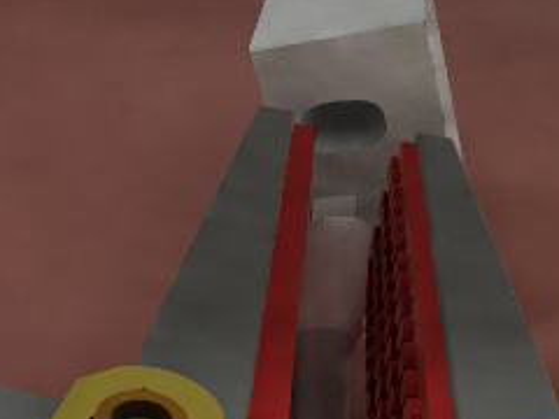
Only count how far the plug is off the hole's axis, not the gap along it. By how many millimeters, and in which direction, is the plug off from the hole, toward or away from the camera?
5.6 mm away from the camera
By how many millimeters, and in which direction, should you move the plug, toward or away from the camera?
5.6 mm toward the camera
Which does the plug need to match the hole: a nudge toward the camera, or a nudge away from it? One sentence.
It needs a nudge toward the camera.
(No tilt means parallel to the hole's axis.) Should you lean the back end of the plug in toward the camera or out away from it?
toward
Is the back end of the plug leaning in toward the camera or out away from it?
away
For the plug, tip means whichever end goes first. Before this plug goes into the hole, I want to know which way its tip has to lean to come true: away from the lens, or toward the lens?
Away from the lens
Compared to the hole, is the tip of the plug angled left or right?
Left.
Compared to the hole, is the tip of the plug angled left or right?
Left.
